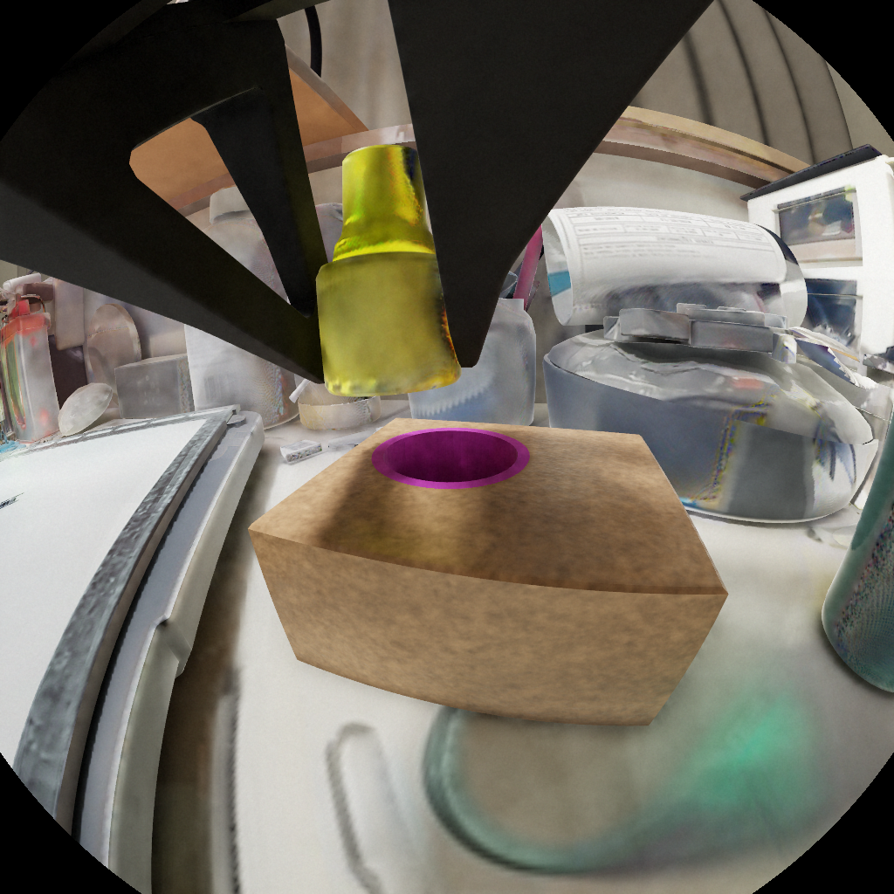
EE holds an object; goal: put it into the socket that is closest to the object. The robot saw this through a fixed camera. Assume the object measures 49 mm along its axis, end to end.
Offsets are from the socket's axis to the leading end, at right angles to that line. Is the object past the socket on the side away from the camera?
Yes

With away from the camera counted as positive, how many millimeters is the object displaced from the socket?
1.3 mm

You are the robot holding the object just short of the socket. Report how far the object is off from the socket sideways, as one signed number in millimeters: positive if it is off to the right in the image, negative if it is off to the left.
-11.3 mm

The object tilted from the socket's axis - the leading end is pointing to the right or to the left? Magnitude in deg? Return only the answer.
right, 1°

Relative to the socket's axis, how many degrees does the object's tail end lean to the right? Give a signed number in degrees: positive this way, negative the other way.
-1

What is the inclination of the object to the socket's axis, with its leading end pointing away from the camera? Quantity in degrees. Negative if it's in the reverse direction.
-1

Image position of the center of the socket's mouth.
(449, 452)

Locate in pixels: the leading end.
(393, 383)

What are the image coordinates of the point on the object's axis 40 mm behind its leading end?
(382, 193)

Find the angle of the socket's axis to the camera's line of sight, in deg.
69°

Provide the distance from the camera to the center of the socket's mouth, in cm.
8.0 cm

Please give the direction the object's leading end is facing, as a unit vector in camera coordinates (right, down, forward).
[0.04, 0.94, 0.34]

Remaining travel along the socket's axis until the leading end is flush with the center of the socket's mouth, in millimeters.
15.3 mm

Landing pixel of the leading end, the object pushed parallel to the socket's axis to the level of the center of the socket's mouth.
(397, 452)

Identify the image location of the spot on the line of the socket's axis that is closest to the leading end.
(448, 381)

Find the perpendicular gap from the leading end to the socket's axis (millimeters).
11.3 mm
